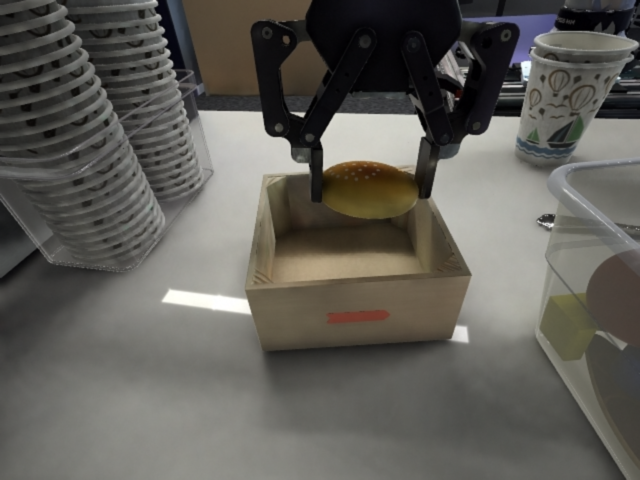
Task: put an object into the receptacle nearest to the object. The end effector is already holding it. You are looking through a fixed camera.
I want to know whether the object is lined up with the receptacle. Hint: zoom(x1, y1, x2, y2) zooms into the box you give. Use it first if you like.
zoom(240, 50, 620, 430)
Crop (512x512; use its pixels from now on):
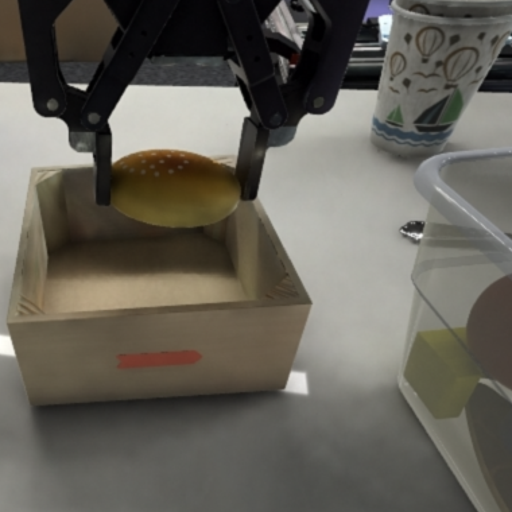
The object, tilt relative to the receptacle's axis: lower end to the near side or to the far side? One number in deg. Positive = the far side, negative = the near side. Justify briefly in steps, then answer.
Lower end at [170, 194]
10 mm back along its center line: [172, 177]
If it were straight, that would be at [171, 178]
The difference has a component of 1.0 px to the far side
At about 1.04 px/mm, that's 1.0 / 1.04 = 1.0 mm
Its rear end leans asin(1.0 / 10) = 6° that way, so its lower end points to the near side
Answer: -6
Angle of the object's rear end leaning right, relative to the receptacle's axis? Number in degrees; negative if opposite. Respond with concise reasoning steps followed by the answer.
Lower end at [170, 194]
10 mm back along its center line: [172, 177]
If it were straight, that would be at [171, 178]
The difference has a component of 1.4 px right
At about 1.99 px/mm, that's 1.4 / 1.99 = 0.7 mm
Its rear end leans asin(0.7 / 10) = 4° that way, so its lower end points left
Answer: 4
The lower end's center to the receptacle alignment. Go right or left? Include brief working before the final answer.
Lower end at [170, 194], receptacle at [143, 222]
Gap along the axis ≈ 14.0 mm
Pushed straight in, it lands at [169, 216]
Its miss has a component of 26.4 px right
Scale that way ≈ 1.87 px/mm
Offset = 26.4 / 1.87 = 14.1 mm
Answer: Left
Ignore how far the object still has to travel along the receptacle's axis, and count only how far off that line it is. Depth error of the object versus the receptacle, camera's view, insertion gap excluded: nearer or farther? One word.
farther
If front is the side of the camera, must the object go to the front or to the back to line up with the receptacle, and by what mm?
To the front, 5.4 mm.
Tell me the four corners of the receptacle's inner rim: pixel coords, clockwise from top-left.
[36, 170], [231, 157], [299, 298], [15, 316]
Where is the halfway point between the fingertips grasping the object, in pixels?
[170, 205]
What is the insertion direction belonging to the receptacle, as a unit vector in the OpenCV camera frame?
[0.05, 0.76, 0.65]
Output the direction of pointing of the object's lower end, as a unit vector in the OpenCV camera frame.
[-0.03, 0.82, 0.58]
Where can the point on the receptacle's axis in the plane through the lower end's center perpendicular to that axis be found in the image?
[143, 200]
